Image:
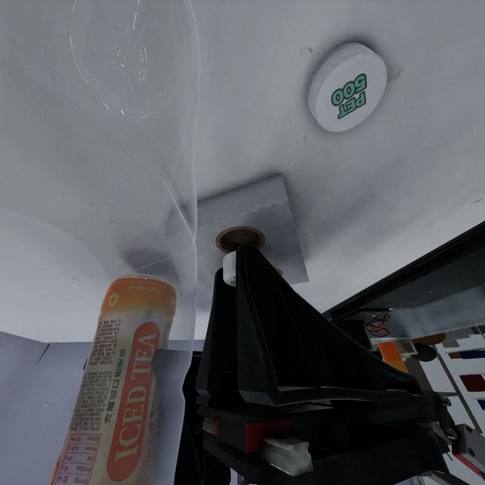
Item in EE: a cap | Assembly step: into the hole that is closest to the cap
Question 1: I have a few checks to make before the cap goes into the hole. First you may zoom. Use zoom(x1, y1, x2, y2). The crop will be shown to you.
zoom(180, 200, 280, 300)
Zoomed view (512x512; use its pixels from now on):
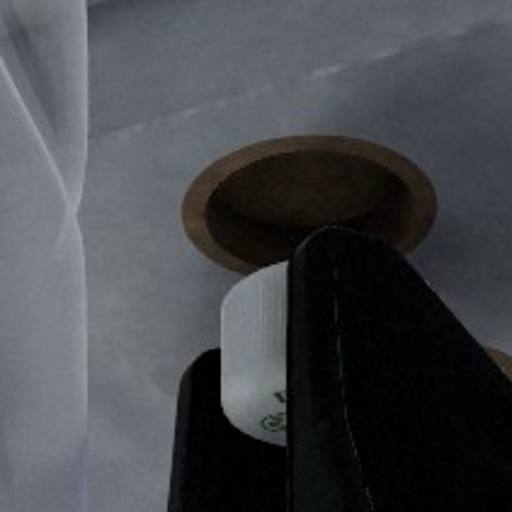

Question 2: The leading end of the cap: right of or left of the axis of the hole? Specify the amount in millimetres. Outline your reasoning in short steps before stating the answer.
Leading end at (329,311), hole at (309,216)
Gap along the axis ≈ 15.8 mm
Pushed straight in, it lands at (324,219)
Its miss has a component of 14.2 px right
Scale that way ≈ 6.64 px/mm
Offset = 14.2 / 6.64 = 2.1 mm
Answer: 2.1 mm right

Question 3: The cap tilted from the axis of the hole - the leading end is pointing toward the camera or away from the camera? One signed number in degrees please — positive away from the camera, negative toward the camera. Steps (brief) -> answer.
Leading end at (329,311)
10 mm back along its center line: (332,375)
If it were straight, that would be at (333,374)
The difference has a component of 0.9 px away from the camera
At about 3.28 px/mm, that's 0.9 / 3.28 = 0.3 mm
Its back end leans asin(0.3 / 10) = 2° that way, so its leading end points toward the camera
Answer: -2
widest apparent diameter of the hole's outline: 210 px
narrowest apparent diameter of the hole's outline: 121 px
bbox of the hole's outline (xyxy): [204, 151, 414, 272]
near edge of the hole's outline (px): (305,150)
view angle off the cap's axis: 62°
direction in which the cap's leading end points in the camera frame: [-0.03, -0.83, 0.55]
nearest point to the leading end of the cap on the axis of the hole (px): (314,308)
